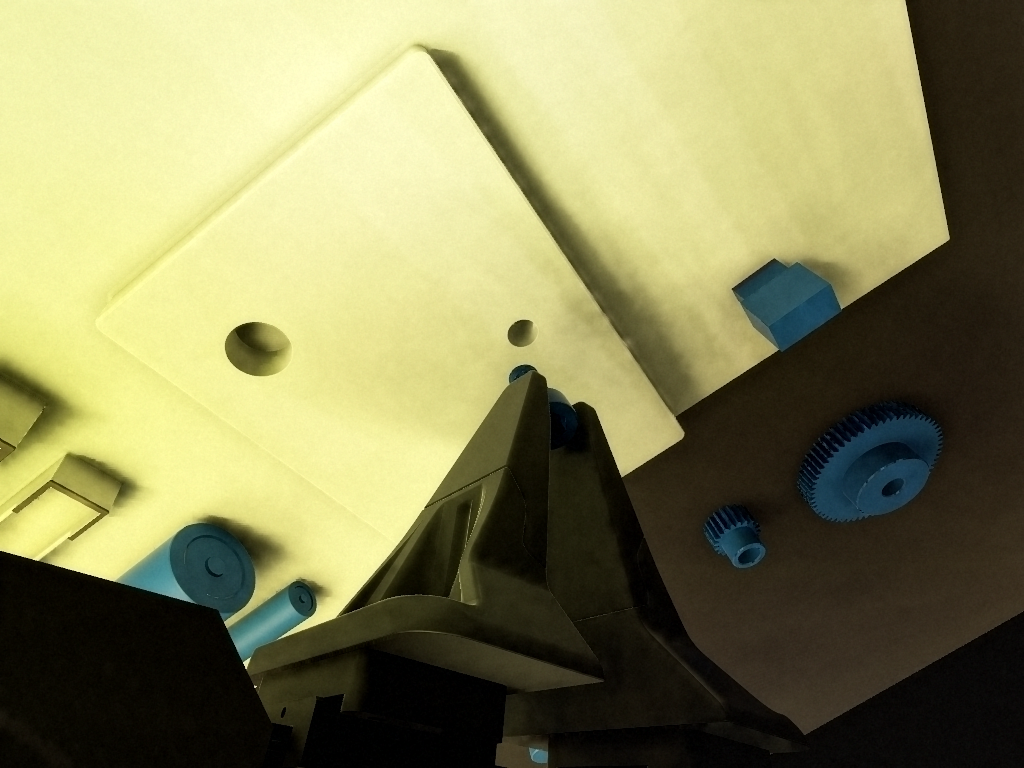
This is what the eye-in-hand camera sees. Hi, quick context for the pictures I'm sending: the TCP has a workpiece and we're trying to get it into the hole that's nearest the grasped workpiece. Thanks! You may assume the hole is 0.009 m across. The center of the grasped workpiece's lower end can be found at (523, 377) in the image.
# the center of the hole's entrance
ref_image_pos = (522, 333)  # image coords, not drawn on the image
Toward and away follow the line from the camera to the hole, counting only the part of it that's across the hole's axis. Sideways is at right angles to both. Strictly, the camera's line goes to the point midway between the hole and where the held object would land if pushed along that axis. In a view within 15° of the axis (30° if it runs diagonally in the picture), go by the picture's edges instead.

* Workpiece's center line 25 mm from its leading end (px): (548, 420)
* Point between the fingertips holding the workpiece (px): (543, 394)
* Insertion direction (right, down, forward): [-0.21, -0.55, 0.81]
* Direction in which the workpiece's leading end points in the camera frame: [-0.22, -0.41, 0.88]
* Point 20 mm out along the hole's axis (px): (539, 369)
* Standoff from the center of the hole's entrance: 17.7 mm
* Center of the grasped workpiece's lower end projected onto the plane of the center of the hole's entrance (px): (509, 345)
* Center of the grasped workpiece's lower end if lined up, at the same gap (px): (537, 365)

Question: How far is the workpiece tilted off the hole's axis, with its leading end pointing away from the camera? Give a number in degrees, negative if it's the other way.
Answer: 7.9

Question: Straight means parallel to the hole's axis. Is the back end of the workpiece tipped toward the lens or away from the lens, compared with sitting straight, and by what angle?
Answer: Toward the lens, 7.9°

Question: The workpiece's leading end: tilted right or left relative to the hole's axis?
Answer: Left

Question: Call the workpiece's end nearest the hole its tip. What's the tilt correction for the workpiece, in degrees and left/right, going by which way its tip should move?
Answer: 3.8° right

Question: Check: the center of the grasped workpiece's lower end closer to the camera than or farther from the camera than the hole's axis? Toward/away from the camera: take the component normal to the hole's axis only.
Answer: Farther
